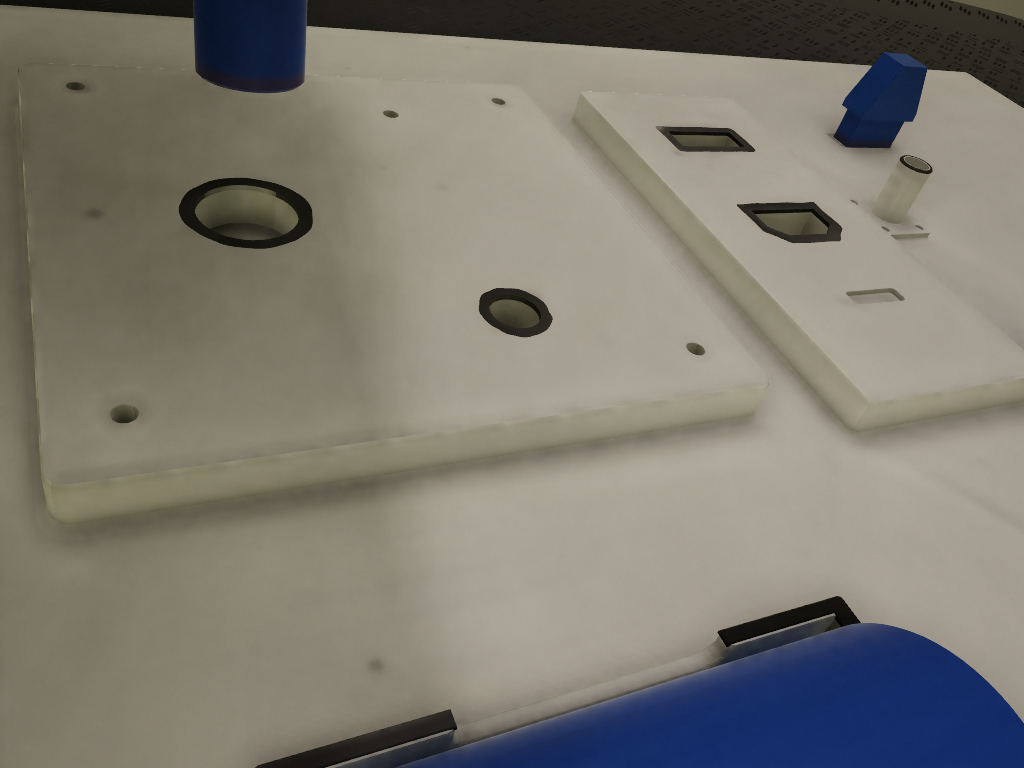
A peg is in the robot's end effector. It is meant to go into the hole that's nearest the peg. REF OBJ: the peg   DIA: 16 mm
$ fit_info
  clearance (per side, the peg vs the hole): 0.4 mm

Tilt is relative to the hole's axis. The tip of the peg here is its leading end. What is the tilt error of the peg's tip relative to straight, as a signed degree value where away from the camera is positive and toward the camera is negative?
-8°
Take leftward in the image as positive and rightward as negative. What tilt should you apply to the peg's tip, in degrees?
2°
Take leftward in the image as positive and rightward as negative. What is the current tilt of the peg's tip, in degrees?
-2°
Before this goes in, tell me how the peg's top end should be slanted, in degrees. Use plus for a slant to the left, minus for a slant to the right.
-2°
